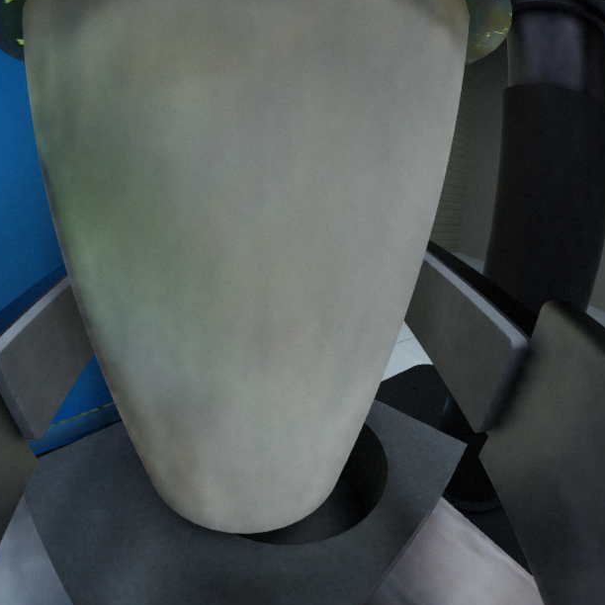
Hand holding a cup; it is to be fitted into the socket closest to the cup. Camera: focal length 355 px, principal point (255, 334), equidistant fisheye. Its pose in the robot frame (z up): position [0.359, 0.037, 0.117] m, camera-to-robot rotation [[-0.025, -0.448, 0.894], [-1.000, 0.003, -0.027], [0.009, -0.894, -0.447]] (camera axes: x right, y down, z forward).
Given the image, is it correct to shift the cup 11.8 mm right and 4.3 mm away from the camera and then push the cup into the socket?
Yes. It's already straight, so go ahead.

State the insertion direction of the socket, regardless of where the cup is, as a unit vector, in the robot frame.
[0.00, 0.00, -1.00]

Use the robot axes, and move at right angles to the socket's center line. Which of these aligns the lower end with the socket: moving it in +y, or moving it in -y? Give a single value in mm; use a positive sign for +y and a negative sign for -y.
-12.1

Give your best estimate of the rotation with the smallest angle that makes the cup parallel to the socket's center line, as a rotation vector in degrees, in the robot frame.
[0, 1, 0]

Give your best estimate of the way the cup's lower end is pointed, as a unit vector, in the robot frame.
[0.01, 0.00, -1.00]
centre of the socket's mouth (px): (284, 454)
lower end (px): (244, 456)
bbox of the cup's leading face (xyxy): [151, 400, 337, 535]
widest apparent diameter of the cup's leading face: 186 px
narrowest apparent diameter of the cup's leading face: 135 px
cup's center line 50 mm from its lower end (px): (243, 289)
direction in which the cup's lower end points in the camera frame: [-0.01, 0.89, 0.46]
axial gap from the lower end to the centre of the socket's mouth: 3.0 mm
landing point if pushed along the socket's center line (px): (244, 463)
